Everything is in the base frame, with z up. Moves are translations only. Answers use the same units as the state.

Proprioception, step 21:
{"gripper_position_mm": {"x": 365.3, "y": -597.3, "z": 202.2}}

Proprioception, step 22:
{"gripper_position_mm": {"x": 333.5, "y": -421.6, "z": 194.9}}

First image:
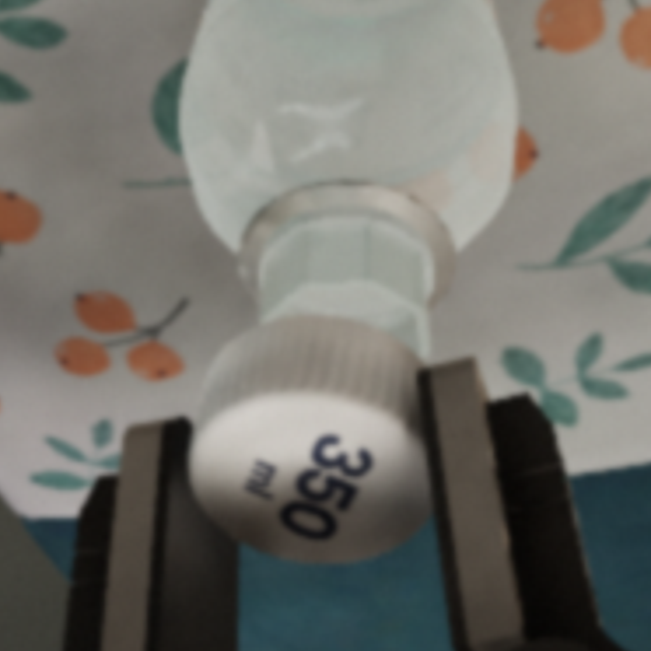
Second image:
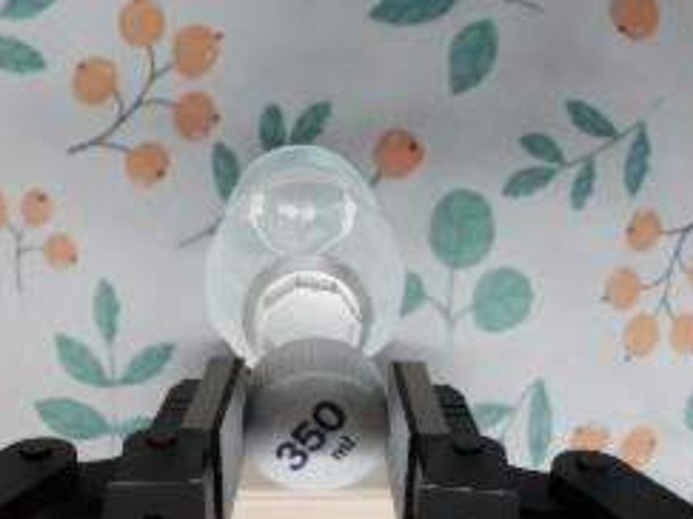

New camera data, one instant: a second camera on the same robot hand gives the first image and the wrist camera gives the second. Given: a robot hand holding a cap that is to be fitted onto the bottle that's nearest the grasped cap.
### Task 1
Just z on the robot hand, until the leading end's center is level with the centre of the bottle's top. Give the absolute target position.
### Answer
{"x": 333.5, "y": -421.6, "z": 177.9}

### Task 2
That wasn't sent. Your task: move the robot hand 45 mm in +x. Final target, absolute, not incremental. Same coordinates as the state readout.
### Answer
{"x": 378.5, "y": -421.6, "z": 194.9}
